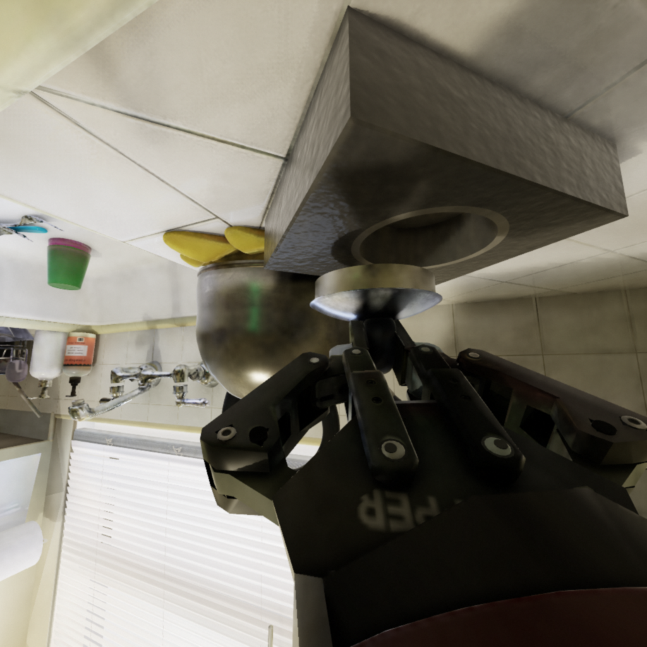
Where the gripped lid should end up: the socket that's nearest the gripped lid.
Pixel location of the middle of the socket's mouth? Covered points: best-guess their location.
(423, 246)

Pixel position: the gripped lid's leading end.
(372, 283)

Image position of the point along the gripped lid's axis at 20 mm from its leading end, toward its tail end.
(373, 316)

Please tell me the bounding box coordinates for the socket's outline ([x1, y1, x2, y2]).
[359, 212, 497, 267]

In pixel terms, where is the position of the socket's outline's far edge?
(419, 267)

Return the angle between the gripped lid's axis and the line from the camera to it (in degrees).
75

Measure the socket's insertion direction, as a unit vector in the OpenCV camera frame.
[0.00, -0.99, 0.15]

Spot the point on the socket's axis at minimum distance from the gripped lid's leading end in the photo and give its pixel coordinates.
(425, 282)

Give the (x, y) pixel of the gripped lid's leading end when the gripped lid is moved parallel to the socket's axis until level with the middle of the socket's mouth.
(371, 247)

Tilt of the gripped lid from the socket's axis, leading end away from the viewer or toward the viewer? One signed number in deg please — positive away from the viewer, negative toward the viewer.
-1

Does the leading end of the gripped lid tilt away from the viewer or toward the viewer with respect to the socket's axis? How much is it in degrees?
1° toward

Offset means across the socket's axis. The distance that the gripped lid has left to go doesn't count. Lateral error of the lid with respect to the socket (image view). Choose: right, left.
Left

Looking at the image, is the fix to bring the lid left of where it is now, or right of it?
The fix is to bring it right.
